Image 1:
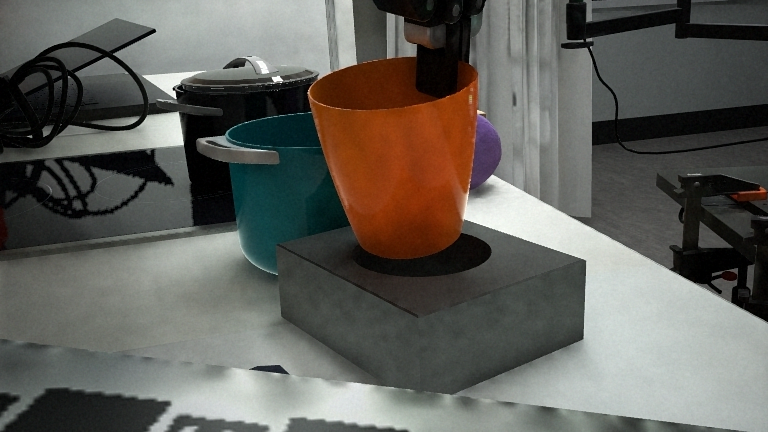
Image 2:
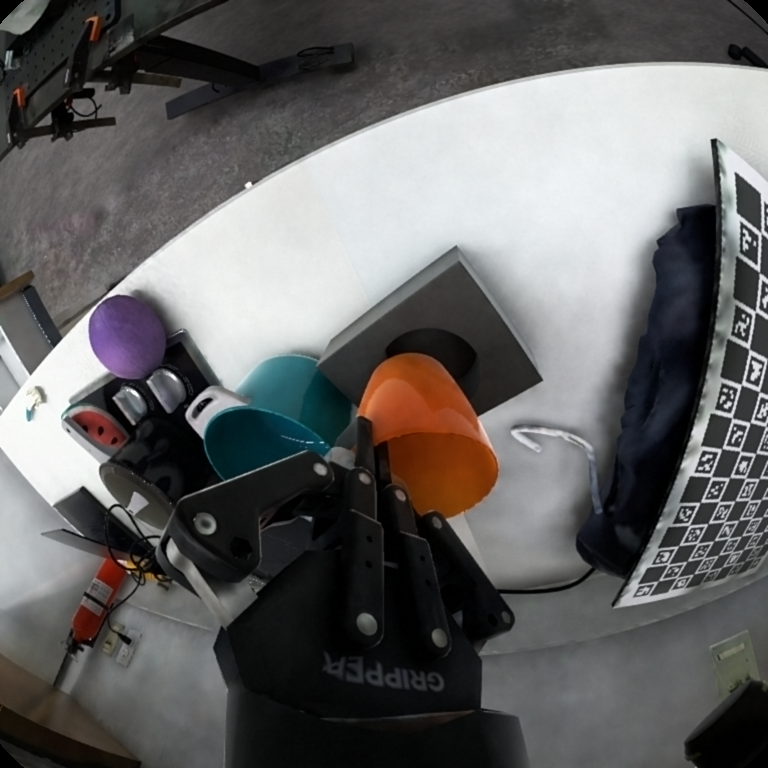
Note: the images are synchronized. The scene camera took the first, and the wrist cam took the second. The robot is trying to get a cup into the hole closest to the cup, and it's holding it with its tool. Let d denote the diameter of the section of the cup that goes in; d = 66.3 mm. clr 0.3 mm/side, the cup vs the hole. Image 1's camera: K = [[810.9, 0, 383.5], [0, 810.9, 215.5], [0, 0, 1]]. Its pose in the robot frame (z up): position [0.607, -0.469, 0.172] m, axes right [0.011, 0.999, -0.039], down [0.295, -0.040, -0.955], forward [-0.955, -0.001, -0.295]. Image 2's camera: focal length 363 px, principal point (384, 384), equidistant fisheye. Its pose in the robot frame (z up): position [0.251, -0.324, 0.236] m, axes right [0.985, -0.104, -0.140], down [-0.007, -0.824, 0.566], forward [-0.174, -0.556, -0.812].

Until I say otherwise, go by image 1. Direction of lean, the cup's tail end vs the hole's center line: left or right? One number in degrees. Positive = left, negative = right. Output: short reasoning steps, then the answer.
Leading end at (409, 234)
50 mm back along its center line: (398, 140)
If it were straight, that would be at (406, 134)
The difference has a component of 7.9 px left
At about 2.12 px/mm, that's 7.9 / 2.12 = 3.7 mm
Its tail end leans asin(3.7 / 50) = 4° that way, so its leading end points right
=> +4
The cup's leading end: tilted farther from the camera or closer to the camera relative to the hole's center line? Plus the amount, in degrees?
10° farther
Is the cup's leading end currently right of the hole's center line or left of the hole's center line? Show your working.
Leading end at (409, 234), hole at (421, 251)
Gap along the axis ≈ 4.5 mm
Pushed straight in, it lands at (409, 242)
Its miss has a component of 11.1 px left
Scale that way ≈ 2.05 px/mm
Offset = 11.1 / 2.05 = 5.4 mm
=> left
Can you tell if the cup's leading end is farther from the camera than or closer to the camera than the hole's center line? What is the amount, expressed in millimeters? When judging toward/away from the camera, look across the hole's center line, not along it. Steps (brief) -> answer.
Image 1: leading end at (409, 234), hole at (421, 251)
Image 2: leading end at (409, 385), hole at (429, 374)
Let g be the gap along the axis, d the offset away from image 1's camera, and s the offset to the right in image 1
s ≈ -5.4 mm
In image 1 it looks 8.6 mm out along the axis: 0.94 g + 0.34 d = 8.6
In image 2 it looks -12.8 mm across the axis (right is positive): -1.0 d - 0.05 s = -12.8
Solving: g = 4.4 mm, d = 13.1 mm
=> 13.1 mm farther
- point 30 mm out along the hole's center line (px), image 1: (419, 191)
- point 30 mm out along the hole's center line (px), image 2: (427, 403)
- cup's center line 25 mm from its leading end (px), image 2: (412, 411)
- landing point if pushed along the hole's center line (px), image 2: (409, 381)
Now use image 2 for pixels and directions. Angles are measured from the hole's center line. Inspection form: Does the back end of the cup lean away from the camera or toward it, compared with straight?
The back end leans 3° away from the camera.
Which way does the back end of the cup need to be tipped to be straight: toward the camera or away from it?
The back end needs to be tipped toward the camera.
